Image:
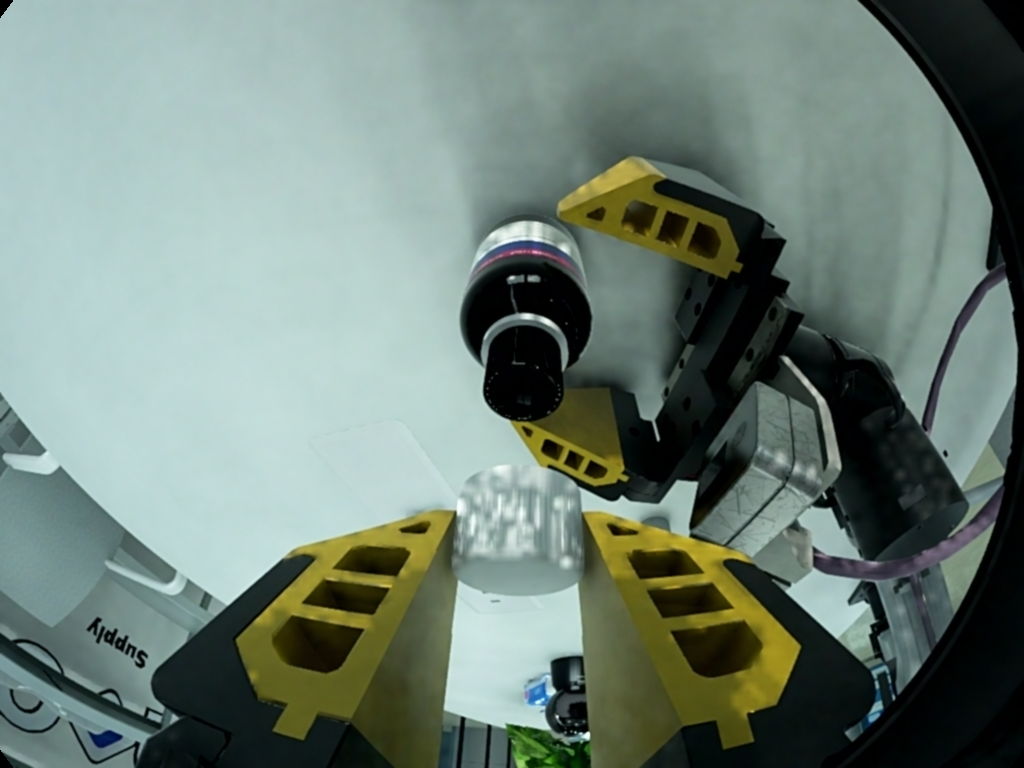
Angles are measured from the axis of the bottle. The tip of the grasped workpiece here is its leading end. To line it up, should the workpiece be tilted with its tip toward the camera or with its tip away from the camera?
Tilt it 6° with its tip away from the camera.
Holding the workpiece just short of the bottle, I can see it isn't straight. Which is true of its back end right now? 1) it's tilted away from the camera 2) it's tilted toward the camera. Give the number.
1
